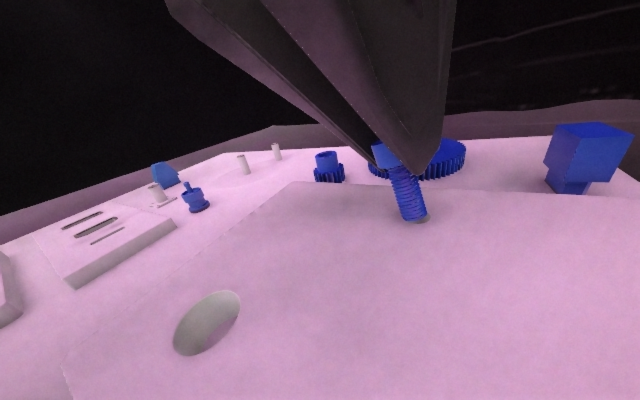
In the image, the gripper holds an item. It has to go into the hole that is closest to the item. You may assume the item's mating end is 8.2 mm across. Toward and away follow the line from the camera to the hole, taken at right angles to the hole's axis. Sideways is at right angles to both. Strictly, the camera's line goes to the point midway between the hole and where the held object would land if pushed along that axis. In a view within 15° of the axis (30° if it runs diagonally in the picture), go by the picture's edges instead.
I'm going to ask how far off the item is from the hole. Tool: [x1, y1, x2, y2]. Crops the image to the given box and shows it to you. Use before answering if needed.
[340, 130, 470, 260]
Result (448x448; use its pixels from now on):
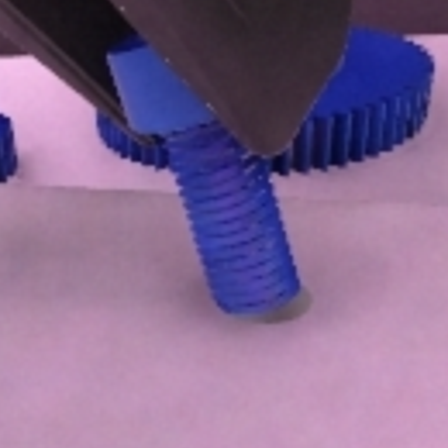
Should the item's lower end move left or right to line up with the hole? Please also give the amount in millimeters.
right, 0.6 mm
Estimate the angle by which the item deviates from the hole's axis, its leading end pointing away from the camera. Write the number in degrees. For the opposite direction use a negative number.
-5
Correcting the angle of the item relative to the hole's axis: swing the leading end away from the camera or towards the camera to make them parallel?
away
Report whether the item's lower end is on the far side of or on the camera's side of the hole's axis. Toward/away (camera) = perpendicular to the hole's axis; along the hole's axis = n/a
camera's side
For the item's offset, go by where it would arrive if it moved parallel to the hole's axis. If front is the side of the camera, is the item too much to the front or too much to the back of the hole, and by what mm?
Too much to the front, 3.8 mm.
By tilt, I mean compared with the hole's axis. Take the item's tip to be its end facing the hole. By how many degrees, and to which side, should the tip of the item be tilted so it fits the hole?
15° to the left
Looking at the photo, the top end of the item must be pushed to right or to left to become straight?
right
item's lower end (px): [256, 292]
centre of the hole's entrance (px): [262, 295]
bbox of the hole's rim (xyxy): [216, 271, 310, 321]
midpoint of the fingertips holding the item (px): [234, 99]
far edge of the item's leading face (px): [257, 273]
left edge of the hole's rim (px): [215, 292]
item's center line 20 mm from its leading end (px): [198, 108]
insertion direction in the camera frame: [0.20, 0.86, 0.48]
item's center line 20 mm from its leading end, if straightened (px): [262, 103]
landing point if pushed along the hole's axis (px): [255, 315]
